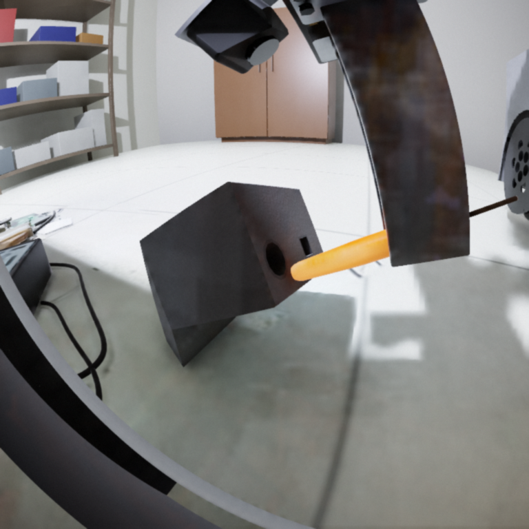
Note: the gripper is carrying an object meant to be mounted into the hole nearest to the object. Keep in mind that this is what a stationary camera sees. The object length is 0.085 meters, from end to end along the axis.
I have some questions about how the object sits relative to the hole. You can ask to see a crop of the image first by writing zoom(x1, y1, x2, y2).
zoom(210, 170, 380, 340)
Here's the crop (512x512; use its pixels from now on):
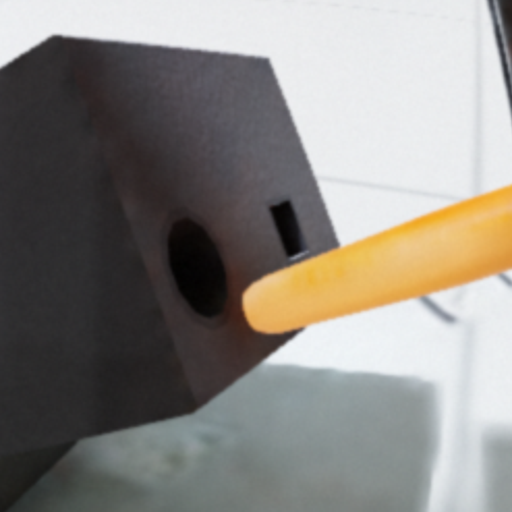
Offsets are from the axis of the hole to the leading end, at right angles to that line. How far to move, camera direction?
6.6 mm toward the camera.
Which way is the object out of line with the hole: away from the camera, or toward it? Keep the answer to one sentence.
It is out of line away from the camera.
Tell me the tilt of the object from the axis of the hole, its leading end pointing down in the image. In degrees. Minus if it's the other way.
0
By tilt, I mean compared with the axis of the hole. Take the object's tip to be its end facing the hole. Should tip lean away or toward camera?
away
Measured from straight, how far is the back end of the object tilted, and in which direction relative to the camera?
4°, away from the camera
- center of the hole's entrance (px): (198, 267)
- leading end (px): (252, 310)
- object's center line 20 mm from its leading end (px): (408, 260)
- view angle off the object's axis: 68°
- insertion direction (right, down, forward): [-0.80, 0.28, 0.53]
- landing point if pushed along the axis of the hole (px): (242, 314)
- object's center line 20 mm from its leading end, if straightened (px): (406, 262)
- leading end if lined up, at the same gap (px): (209, 263)
